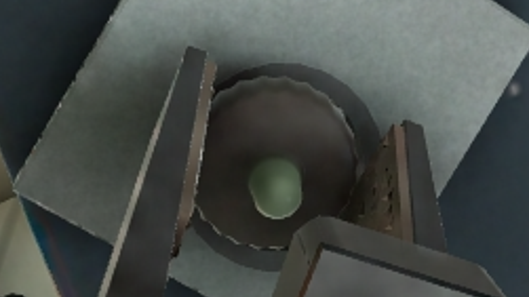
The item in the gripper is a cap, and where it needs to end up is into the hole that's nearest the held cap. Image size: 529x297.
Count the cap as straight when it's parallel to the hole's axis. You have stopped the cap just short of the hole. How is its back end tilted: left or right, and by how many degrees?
Left, 5°

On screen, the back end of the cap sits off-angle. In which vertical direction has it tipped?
Down

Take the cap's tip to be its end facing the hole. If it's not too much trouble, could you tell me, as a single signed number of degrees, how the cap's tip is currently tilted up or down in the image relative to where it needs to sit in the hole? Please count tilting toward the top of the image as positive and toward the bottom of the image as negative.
+11°

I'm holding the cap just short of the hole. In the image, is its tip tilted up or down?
Up

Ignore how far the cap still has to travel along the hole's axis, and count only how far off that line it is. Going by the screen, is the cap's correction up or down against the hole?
The correction is down on the screen.

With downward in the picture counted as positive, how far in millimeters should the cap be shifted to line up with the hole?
+3.5 mm

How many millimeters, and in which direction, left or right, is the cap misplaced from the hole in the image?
3.5 mm, left

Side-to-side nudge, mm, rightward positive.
3.5 mm
